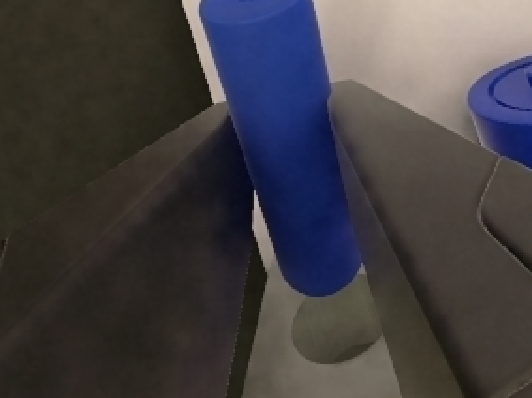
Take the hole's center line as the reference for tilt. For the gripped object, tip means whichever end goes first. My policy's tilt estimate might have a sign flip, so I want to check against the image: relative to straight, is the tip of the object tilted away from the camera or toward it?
The tip is tilted away from the camera.
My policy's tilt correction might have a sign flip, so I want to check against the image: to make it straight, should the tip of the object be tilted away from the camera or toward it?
The tip should be tilted toward the camera.
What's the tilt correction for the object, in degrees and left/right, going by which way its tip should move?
2° right
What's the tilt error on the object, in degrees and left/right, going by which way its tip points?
2° left
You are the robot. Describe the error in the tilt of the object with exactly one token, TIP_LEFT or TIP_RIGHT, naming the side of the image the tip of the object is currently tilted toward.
TIP_LEFT
